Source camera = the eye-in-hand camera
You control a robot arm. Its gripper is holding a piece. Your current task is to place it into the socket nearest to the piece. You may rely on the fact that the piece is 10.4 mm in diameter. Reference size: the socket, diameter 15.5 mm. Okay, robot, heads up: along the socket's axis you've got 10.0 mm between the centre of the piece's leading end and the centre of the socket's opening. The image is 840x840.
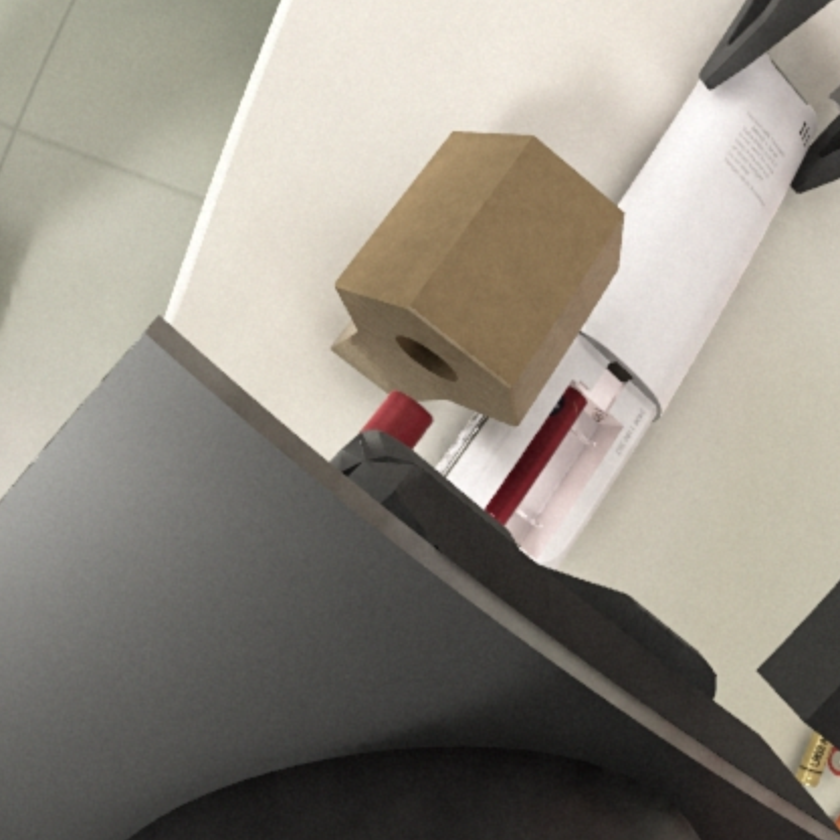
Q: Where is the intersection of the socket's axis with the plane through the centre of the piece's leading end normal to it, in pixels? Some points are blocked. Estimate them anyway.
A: (398, 398)
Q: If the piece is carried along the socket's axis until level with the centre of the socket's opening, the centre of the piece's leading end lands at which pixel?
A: (443, 362)
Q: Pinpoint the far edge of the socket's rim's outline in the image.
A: (422, 366)
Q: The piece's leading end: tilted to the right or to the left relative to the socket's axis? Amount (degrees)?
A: 2° right
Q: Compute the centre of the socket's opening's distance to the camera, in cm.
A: 17.5 cm
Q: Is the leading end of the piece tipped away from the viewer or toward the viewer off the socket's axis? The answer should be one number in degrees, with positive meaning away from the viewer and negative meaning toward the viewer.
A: -1
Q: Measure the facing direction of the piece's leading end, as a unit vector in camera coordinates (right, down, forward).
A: [0.60, -0.74, 0.30]
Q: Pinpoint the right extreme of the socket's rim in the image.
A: (457, 380)
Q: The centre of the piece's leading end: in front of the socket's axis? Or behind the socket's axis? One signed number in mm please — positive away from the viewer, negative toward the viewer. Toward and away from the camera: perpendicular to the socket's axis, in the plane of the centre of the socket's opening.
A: -5.7
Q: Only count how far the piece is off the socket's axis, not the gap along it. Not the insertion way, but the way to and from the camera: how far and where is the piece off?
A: 5.7 mm too close to the camera
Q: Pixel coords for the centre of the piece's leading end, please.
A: (414, 403)
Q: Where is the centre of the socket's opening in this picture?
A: (426, 358)
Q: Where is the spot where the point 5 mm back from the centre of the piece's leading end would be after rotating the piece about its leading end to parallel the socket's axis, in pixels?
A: (400, 424)
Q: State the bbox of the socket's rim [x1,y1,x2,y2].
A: [396, 335, 458, 381]
